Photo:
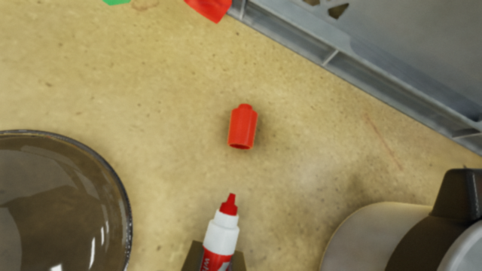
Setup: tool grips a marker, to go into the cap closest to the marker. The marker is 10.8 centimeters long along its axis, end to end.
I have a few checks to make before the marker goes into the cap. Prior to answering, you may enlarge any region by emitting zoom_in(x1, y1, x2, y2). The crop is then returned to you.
zoom_in(150, 81, 340, 271)
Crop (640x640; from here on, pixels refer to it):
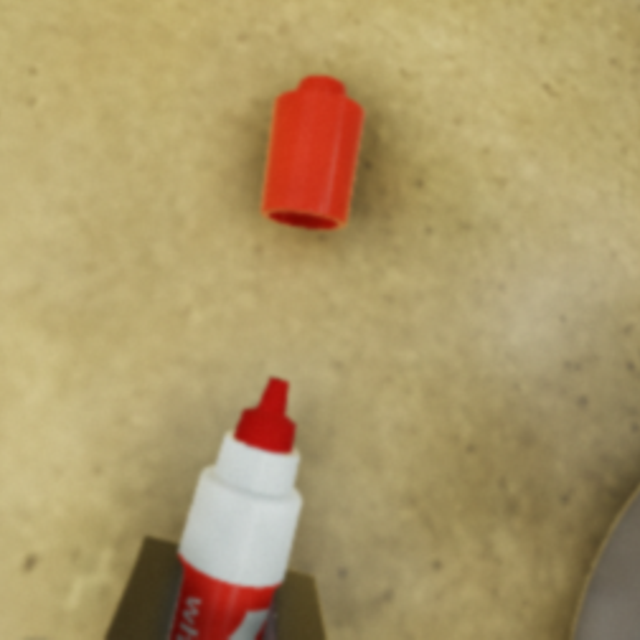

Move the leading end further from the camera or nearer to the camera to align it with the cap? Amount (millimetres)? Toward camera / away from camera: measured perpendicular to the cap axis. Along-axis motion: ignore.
Hard to tell from this view: probably between 1 mm nearer and 10 mm further. A closer look or another angle would help.

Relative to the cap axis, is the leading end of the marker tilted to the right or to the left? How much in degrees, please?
Right, 7 degrees

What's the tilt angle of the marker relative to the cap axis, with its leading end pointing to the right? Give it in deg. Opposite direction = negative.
7
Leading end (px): (279, 379)
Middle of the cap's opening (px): (303, 220)
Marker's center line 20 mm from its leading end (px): (245, 510)
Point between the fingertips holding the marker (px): (211, 628)
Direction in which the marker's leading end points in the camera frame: [0.26, -0.93, 0.25]
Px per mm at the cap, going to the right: 5.3
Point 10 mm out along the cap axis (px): (295, 273)
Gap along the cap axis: 28 mm
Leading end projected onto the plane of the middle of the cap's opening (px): (303, 212)
